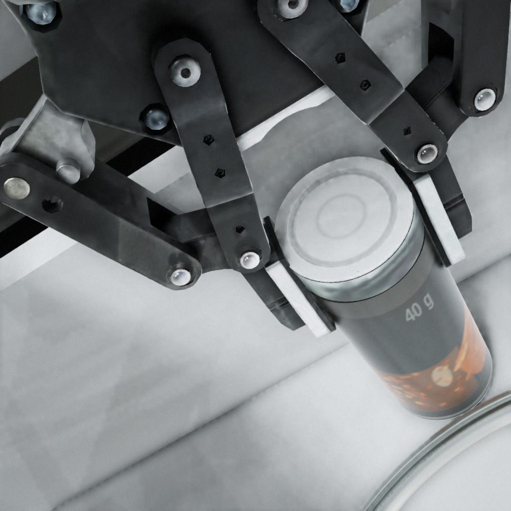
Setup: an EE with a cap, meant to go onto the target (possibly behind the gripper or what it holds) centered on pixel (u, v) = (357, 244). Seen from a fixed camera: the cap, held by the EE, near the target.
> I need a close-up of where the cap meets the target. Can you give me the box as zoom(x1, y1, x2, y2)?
zoom(271, 130, 511, 370)
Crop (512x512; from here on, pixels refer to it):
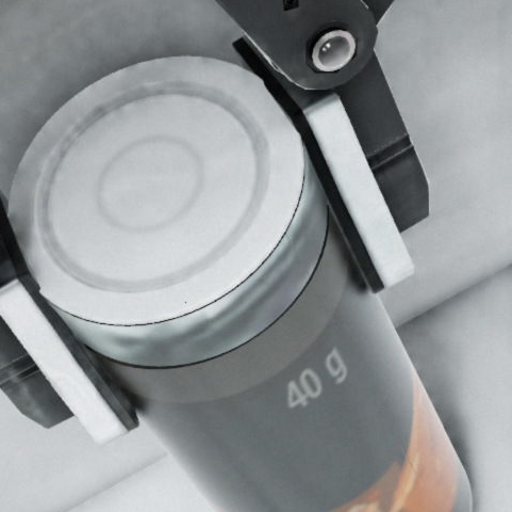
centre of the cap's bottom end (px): [179, 232]
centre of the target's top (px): [185, 243]
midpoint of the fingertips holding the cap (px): [238, 331]
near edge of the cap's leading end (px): [248, 340]
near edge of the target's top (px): [248, 343]
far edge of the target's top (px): [130, 156]
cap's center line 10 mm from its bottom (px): [155, 194]
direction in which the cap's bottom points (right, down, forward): [0.42, 0.48, 0.77]
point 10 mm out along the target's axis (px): [158, 201]
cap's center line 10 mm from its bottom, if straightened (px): [152, 189]
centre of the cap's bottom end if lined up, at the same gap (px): [177, 231]
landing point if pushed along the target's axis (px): [187, 243]

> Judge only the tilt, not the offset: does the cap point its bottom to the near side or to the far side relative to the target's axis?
far side

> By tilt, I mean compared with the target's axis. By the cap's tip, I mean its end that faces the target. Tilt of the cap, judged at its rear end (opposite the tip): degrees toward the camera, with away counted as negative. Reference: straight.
6°

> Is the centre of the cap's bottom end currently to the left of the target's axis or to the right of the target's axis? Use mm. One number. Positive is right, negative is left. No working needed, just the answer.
0.2

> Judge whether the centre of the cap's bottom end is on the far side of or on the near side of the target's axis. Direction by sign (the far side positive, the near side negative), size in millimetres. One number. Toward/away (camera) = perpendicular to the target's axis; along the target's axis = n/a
-0.3

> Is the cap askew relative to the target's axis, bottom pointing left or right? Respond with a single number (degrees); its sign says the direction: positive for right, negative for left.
0
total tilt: 6°
